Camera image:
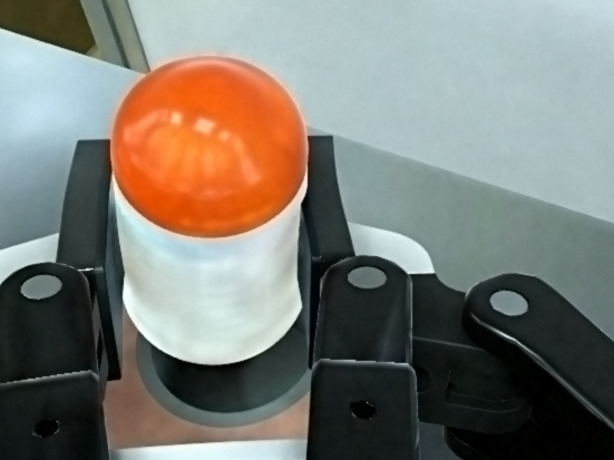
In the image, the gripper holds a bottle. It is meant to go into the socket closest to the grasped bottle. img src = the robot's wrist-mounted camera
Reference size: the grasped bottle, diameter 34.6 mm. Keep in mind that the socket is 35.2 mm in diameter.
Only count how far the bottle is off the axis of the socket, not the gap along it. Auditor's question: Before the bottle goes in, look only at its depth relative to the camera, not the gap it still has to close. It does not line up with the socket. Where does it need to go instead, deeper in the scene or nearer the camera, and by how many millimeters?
Deeper in the scene, 1.8 mm
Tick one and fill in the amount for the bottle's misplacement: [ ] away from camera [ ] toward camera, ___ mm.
Toward camera, 1.8 mm
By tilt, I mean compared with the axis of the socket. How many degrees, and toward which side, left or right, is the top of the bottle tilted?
6.3 degrees, right
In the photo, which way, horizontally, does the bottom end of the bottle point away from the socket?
Left
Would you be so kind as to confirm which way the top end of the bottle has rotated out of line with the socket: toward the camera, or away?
Toward
